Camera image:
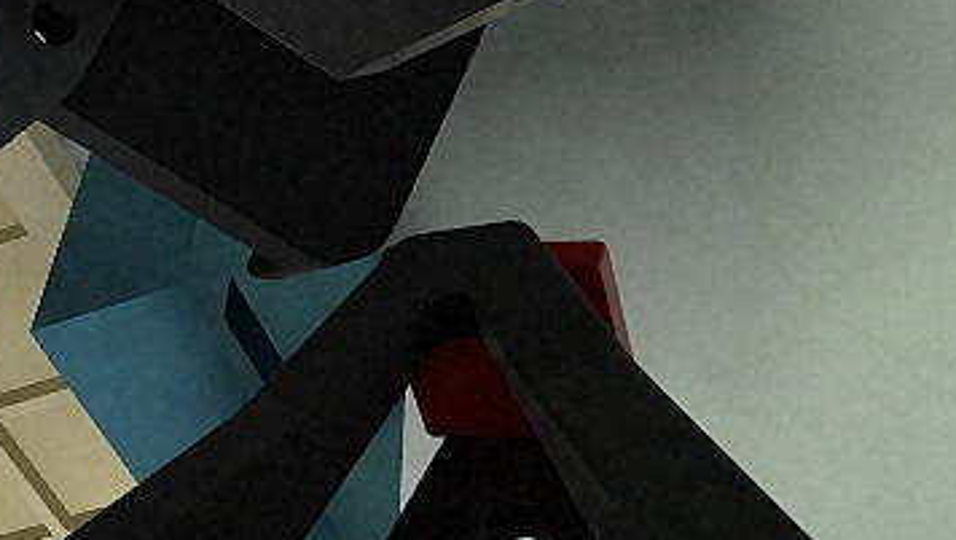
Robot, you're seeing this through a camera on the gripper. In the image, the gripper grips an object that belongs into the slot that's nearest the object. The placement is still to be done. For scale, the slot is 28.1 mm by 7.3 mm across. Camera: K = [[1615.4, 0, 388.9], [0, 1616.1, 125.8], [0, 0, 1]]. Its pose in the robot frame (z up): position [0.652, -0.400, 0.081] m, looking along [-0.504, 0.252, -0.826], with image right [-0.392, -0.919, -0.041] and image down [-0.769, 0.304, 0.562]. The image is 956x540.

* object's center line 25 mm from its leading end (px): [622, 345]

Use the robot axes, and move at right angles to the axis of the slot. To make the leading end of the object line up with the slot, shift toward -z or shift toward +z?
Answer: -z

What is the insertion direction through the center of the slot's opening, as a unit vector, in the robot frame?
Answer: [0.00, 1.00, 0.00]

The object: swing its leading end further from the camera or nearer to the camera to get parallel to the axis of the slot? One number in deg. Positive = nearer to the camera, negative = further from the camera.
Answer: 6

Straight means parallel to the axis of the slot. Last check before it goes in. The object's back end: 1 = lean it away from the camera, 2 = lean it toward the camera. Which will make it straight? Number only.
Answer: 1

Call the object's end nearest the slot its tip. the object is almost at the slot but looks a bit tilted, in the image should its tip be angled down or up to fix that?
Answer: its tip should be angled down.
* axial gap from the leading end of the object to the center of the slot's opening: 17 mm
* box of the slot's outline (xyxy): [223, 275, 331, 483]

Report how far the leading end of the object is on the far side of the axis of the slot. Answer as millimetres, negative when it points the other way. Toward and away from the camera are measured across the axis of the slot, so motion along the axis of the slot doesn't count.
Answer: -4
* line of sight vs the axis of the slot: 69 degrees
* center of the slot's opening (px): [280, 382]
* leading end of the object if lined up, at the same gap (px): [414, 342]
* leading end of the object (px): [404, 345]
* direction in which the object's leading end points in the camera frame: [-0.93, 0.05, 0.37]

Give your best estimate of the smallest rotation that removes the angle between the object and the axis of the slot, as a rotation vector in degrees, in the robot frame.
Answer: [14, 0, 8]
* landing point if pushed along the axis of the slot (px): [267, 385]
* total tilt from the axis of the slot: 16 degrees
